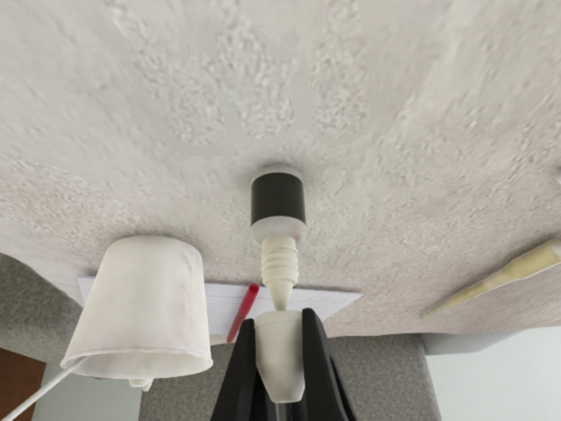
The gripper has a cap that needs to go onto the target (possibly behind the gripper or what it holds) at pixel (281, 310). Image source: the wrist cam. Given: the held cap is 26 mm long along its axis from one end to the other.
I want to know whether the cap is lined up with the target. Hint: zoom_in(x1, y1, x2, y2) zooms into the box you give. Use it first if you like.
zoom_in(210, 280, 350, 420)
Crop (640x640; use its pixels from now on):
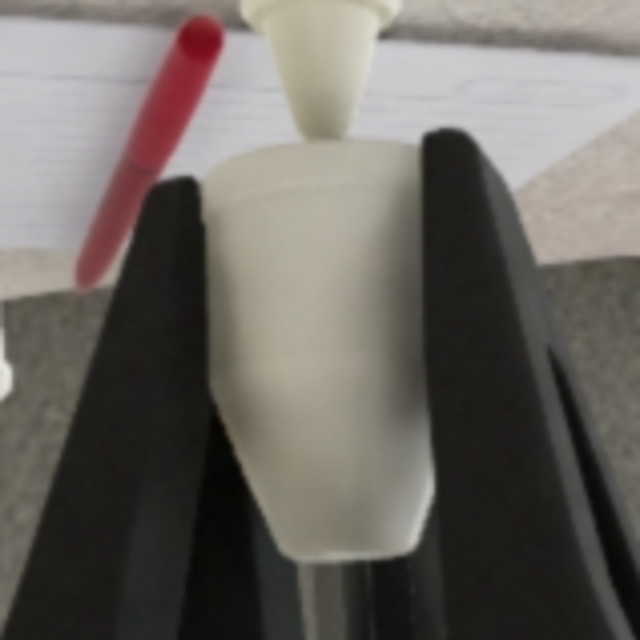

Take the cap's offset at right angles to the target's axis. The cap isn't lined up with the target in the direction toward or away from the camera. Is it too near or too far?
Too far

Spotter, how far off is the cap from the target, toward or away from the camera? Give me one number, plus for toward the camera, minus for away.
-2 mm

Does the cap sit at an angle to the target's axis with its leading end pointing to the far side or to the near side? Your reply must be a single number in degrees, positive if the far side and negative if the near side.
-1

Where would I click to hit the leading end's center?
[329, 176]

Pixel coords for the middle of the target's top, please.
[325, 140]

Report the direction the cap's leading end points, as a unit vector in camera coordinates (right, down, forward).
[-0.05, -0.85, 0.53]

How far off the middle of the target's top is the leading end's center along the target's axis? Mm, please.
2 mm

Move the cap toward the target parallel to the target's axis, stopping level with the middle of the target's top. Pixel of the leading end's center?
[327, 147]
